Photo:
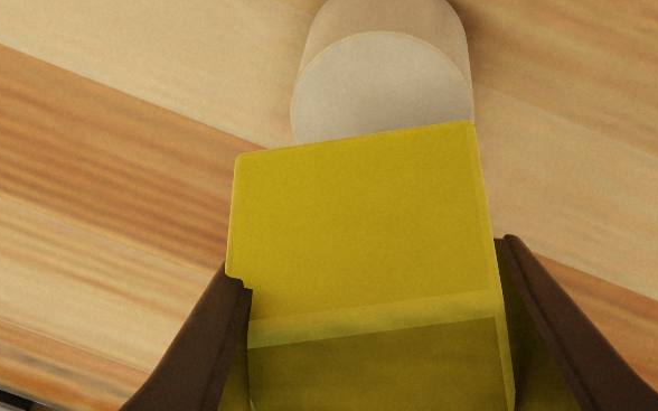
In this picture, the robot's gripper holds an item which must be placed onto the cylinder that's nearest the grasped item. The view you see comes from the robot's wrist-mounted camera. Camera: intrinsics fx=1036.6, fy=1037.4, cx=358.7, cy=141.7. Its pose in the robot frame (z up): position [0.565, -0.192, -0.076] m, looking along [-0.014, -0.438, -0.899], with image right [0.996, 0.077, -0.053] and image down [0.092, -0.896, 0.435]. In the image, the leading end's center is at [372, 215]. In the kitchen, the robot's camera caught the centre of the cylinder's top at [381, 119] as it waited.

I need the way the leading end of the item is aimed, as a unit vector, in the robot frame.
[-0.09, 0.26, -0.96]

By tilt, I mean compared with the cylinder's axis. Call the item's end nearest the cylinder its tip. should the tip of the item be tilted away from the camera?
yes

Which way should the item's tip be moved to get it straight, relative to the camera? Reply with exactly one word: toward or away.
away

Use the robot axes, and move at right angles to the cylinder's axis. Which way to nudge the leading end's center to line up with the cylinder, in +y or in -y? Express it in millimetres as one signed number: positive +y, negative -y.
0.0

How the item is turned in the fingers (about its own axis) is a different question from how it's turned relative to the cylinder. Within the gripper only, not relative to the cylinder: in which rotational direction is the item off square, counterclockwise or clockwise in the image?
Counterclockwise

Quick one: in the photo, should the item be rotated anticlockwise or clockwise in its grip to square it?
It should be rotated clockwise in its grip.
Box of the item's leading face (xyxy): [234, 112, 494, 302]
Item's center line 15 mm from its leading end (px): [376, 305]
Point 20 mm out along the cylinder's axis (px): [376, 179]
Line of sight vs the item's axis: 45°
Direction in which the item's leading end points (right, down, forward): [-0.02, -0.66, 0.75]
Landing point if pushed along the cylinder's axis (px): [380, 119]
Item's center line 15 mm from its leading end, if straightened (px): [366, 279]
